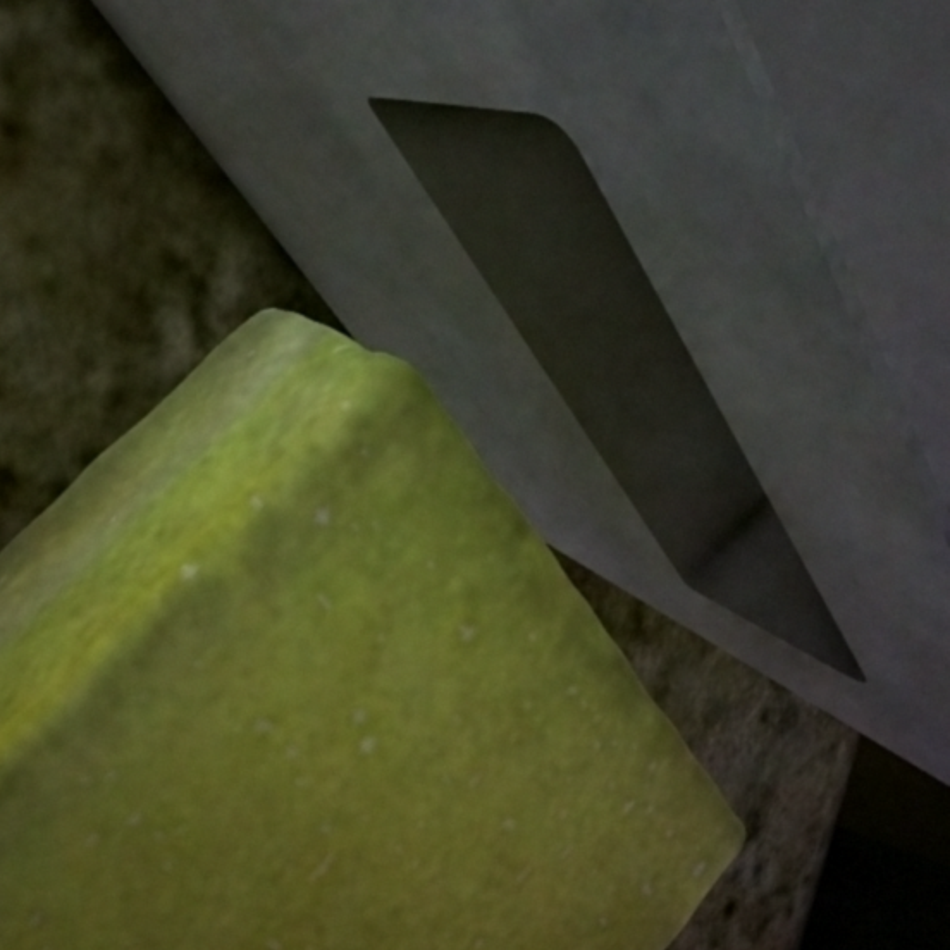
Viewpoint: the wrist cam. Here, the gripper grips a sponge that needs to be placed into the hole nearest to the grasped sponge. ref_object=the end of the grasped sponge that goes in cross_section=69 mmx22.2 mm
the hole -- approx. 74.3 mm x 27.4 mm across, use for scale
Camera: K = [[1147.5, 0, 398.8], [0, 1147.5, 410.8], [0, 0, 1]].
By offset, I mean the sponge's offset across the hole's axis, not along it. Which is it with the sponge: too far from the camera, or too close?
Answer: Too close to the camera, 2.7 mm.

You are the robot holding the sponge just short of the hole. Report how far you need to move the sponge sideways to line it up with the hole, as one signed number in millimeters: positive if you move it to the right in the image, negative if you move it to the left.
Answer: -3.5 mm

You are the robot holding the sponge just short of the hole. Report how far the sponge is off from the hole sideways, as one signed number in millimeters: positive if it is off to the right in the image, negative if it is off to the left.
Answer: +3.5 mm

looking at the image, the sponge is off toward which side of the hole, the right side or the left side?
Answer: the right side
